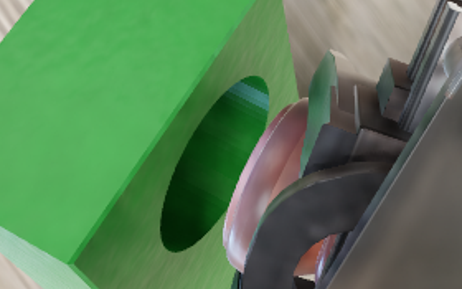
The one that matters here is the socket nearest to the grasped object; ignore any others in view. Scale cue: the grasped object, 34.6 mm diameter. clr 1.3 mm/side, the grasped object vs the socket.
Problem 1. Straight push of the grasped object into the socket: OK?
Not yet. Swing the grasped object's back end 4° closer to the camera, pivoting on its leading end. Move the grasped object 1.9 mm down in the image and 5.1 mm farther from the camera. Then guide it straight in.

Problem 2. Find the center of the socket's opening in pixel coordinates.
(218, 165)

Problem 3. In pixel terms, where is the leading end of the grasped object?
(261, 176)

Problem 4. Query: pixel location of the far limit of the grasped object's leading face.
(275, 184)

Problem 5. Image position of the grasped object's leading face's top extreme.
(296, 103)

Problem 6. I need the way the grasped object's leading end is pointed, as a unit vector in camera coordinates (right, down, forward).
[-0.89, -0.42, 0.16]

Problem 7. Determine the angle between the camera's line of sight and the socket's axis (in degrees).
70°

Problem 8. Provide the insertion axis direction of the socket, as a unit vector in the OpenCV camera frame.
[-0.87, -0.44, 0.24]

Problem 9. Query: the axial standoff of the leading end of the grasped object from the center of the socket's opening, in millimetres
10.2 mm

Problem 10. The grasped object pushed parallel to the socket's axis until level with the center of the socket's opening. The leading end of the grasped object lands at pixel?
(214, 151)
